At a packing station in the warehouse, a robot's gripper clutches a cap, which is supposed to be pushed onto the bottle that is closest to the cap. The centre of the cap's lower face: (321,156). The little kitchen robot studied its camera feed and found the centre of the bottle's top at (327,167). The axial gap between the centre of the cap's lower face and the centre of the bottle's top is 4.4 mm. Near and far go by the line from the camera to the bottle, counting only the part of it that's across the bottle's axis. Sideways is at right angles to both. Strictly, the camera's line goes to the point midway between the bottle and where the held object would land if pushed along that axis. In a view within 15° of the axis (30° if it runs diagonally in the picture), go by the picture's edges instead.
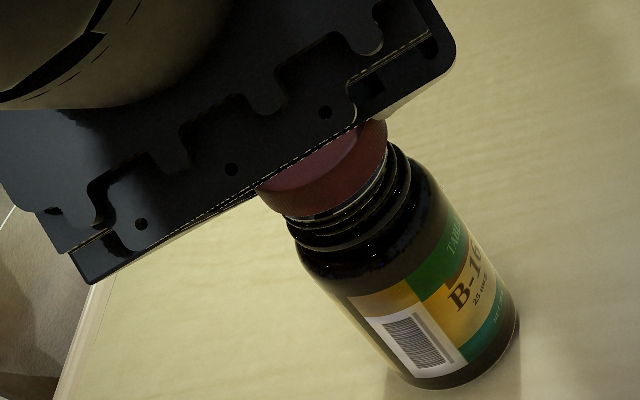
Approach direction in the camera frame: [0.48, 0.61, 0.63]
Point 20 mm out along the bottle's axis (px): (291,120)
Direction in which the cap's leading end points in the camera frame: [0.47, 0.56, 0.68]
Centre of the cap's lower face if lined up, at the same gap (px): (320,158)
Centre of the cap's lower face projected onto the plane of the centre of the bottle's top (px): (328,165)
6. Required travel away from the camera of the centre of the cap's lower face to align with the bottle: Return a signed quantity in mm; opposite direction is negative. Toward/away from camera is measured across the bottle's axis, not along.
0
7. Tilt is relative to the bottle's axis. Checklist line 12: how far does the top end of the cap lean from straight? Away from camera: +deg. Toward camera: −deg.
-4°
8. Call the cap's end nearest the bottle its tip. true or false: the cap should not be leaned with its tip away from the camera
true
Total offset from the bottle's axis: 1 mm
